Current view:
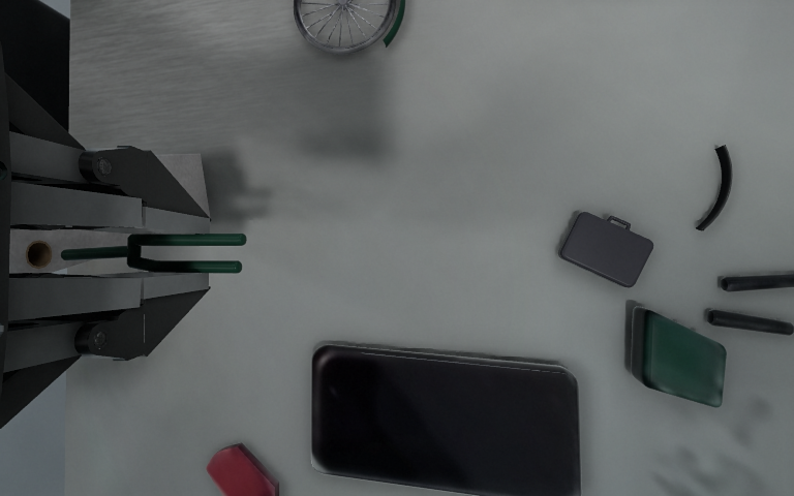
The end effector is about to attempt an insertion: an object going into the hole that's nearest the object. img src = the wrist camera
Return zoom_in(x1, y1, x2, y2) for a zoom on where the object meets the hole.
zoom_in(0, 170, 150, 320)
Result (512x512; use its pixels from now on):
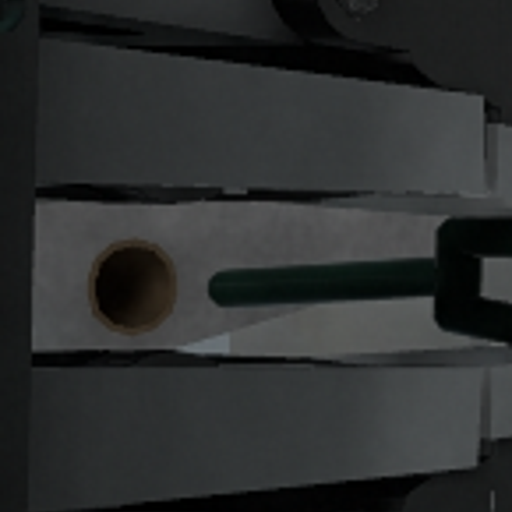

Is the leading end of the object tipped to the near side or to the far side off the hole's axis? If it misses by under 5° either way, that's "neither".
neither

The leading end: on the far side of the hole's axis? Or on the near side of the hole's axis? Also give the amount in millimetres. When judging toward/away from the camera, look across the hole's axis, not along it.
Near side, 1.6 mm

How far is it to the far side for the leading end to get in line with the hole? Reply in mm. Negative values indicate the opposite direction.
1.6

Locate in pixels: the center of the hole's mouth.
(133, 286)

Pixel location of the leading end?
(220, 288)

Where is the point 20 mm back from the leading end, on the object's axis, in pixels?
(374, 287)

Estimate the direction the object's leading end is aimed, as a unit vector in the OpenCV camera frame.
[-0.99, 0.01, 0.16]

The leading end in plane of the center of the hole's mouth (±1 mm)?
No

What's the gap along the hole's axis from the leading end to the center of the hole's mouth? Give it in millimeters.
13.1 mm

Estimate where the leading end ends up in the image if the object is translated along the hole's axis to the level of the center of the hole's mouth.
(120, 289)

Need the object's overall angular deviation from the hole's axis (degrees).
1°
